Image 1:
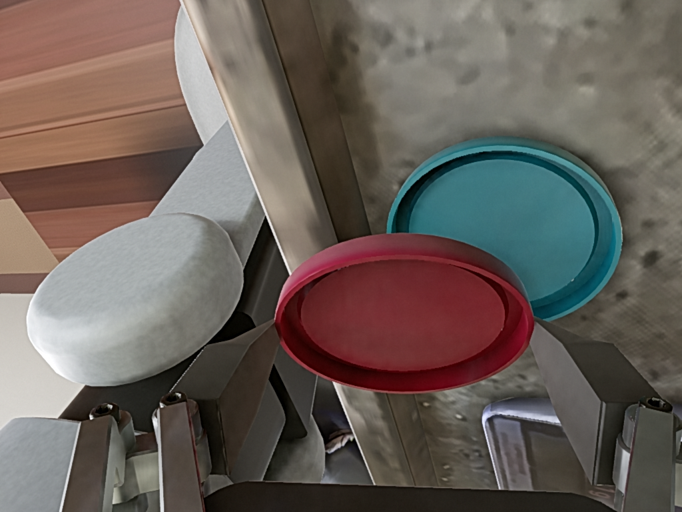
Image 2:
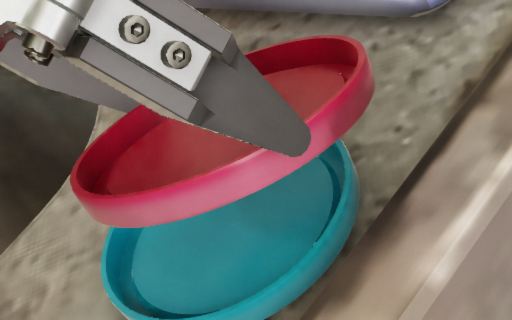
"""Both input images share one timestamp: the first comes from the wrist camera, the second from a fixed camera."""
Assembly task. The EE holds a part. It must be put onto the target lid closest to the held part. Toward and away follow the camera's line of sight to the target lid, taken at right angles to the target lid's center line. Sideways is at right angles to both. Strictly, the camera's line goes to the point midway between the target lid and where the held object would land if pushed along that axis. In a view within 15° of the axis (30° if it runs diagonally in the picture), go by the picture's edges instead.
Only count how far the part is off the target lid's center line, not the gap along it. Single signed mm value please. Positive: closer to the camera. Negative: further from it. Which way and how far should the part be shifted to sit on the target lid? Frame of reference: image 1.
7.1
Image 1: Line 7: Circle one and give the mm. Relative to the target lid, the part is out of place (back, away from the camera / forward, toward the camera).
Back, away from the camera, 7.1 mm
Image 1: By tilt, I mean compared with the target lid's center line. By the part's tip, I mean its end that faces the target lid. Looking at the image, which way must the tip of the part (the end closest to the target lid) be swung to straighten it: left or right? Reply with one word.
right
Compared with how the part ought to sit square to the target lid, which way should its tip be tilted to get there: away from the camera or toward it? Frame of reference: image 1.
Away from the camera
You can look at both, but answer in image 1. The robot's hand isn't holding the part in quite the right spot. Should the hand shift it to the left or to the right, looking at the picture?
It should shift it to the right.
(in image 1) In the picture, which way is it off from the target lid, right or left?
left
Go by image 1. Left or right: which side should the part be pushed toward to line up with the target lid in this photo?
right
